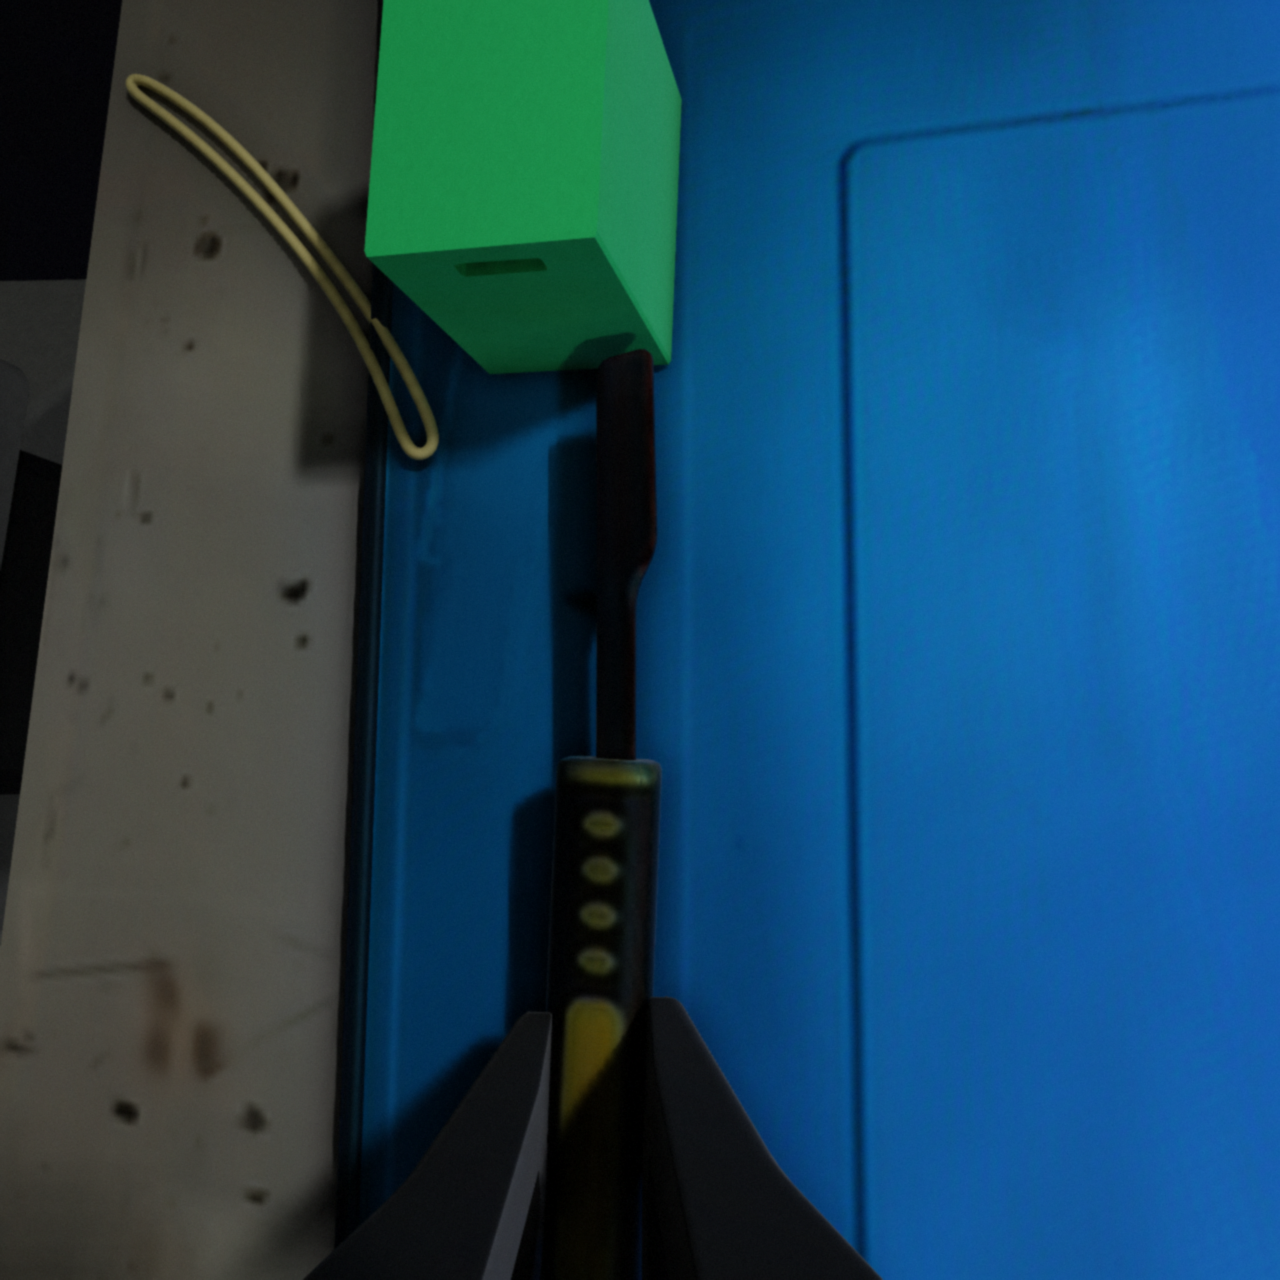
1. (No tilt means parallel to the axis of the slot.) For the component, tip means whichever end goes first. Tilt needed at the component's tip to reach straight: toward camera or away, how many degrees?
Away, 3°
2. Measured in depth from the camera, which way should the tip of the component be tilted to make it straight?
Away from the camera
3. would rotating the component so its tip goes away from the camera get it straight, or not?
yes
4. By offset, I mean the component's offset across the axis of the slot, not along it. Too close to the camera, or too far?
Too far.
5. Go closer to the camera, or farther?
Closer.
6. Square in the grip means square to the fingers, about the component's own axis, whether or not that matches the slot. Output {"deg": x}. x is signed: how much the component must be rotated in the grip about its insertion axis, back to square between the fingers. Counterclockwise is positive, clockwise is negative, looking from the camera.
{"deg": -18}
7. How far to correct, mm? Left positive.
13.5 mm
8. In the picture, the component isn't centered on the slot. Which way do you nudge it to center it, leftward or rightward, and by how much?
Leftward, 13.5 mm
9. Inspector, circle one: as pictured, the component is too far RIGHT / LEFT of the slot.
Right
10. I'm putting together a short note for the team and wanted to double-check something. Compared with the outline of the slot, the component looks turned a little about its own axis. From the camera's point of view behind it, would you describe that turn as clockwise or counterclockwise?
Counterclockwise
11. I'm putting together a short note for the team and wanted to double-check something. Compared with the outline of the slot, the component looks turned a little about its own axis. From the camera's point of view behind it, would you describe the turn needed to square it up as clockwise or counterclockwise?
Clockwise
